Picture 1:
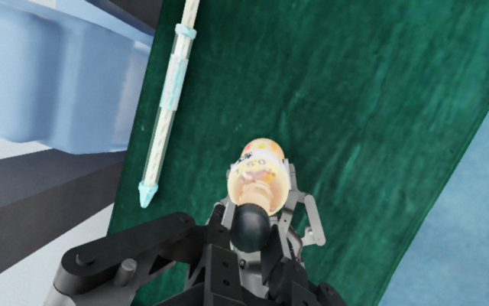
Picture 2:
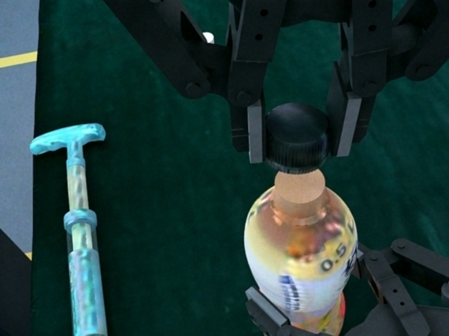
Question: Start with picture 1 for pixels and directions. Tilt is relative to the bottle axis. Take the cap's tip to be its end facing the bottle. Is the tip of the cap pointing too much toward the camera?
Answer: No
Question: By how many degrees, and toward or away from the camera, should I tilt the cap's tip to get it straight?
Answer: 6 degrees, toward the camera.
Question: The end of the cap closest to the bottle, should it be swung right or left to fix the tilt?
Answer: It should be swung right.
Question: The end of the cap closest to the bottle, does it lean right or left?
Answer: It leans left.
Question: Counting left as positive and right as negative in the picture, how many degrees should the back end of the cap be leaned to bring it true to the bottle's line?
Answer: 6°
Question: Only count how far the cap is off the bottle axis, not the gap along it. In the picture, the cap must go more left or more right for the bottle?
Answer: More right
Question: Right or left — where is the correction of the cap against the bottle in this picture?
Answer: Right
